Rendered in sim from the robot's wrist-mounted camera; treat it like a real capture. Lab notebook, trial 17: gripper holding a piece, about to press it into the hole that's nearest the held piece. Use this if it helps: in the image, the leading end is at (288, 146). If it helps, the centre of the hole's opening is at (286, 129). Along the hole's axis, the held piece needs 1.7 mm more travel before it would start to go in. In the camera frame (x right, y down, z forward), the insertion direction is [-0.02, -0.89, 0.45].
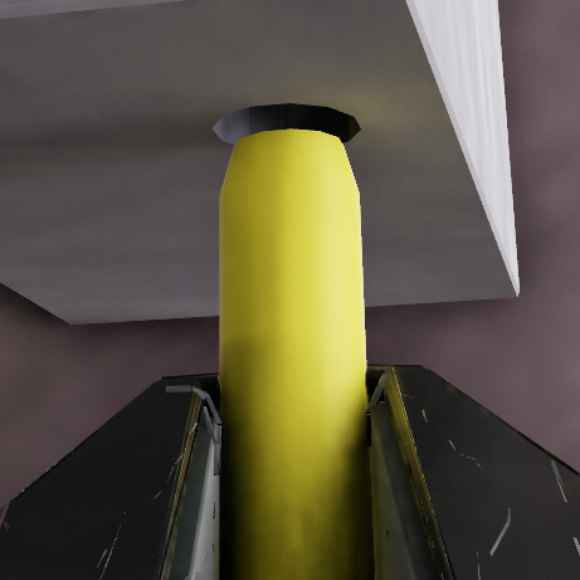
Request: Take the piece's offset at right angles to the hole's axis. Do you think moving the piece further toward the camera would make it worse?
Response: Yes
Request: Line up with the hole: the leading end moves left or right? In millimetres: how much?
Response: 0.1 mm left
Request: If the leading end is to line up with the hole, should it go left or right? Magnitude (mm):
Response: 0.1 mm left
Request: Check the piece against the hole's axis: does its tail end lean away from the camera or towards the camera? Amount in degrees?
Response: 1 degree away
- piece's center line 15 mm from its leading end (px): (293, 402)
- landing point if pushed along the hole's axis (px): (288, 119)
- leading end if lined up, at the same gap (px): (287, 155)
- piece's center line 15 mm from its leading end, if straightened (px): (290, 401)
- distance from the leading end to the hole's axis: 1.7 mm
